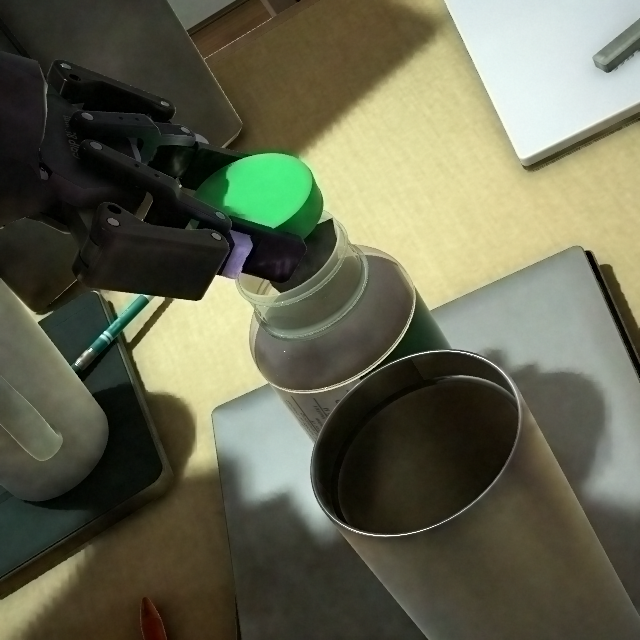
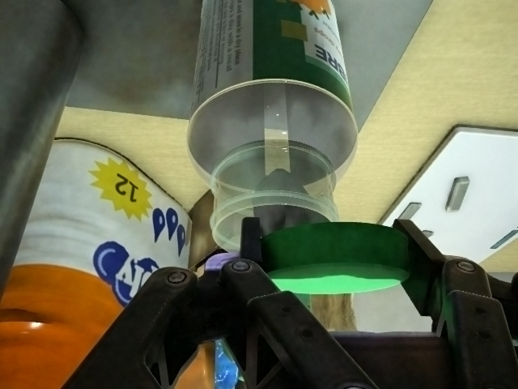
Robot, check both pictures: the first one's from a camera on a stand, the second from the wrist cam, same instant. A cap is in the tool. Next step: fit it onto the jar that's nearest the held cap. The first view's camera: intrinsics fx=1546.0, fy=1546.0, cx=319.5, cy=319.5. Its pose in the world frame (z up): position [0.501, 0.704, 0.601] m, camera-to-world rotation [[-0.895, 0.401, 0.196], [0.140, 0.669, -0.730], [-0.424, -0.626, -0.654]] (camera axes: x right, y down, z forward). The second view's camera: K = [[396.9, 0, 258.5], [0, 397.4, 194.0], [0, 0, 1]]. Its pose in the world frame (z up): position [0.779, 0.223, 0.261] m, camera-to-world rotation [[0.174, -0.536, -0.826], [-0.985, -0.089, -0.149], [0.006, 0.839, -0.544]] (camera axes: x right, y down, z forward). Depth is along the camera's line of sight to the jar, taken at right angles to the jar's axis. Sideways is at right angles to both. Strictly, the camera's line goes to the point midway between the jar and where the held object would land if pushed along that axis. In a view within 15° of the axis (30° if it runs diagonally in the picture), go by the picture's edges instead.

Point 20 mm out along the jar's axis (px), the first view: [265, 220]
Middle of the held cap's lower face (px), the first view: [259, 218]
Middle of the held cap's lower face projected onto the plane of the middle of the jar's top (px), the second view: [327, 231]
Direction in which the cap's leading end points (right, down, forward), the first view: [0.28, 0.70, 0.66]
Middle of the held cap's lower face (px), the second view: [329, 246]
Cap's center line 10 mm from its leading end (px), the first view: [252, 201]
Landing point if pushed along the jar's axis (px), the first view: [266, 228]
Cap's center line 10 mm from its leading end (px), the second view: [331, 271]
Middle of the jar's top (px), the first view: [285, 251]
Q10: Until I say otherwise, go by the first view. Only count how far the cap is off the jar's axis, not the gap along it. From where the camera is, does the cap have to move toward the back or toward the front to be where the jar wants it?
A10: front
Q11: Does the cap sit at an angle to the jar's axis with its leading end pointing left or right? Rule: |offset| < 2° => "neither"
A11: Left
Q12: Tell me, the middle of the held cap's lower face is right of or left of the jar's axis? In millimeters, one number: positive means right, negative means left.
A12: -2
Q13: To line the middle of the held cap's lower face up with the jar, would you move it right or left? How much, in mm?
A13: Right, 2 mm
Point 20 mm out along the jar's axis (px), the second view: [275, 282]
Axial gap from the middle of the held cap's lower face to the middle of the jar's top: 7 mm
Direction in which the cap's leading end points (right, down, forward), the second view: [0.00, -0.92, 0.40]
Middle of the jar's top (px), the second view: [274, 235]
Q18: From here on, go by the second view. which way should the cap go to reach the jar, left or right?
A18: left
